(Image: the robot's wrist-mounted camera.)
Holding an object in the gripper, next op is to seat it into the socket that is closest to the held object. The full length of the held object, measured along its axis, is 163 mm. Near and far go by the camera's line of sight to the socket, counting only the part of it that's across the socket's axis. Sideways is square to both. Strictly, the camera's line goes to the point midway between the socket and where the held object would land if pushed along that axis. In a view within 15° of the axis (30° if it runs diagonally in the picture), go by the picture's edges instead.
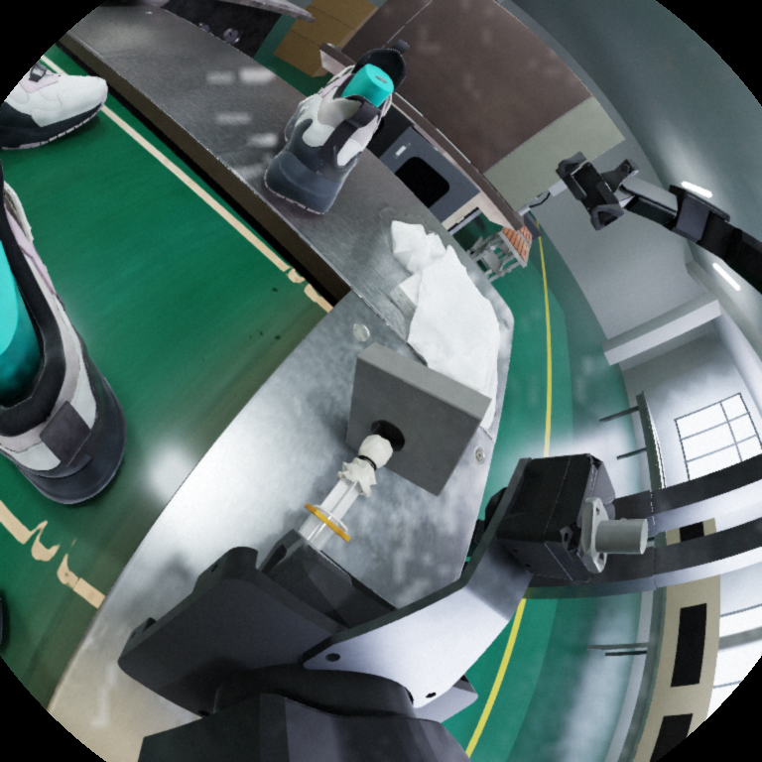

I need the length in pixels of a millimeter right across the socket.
1.6
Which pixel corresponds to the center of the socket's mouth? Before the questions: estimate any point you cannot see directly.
[387, 436]
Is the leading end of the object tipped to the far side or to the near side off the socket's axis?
near side
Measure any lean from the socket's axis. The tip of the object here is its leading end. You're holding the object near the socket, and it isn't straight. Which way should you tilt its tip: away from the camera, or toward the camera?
away
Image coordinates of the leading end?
[383, 441]
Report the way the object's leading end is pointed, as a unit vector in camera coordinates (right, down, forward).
[0.51, -0.61, 0.60]
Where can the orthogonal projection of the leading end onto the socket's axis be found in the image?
[385, 439]
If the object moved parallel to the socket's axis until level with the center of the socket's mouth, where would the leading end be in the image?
[385, 438]
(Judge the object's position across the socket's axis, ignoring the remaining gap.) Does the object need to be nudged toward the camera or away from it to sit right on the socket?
Toward it
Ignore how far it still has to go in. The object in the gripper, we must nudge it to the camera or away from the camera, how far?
To the camera, 2.8 mm.
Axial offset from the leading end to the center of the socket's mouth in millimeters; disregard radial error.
3.0 mm
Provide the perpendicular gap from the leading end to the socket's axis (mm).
2.8 mm
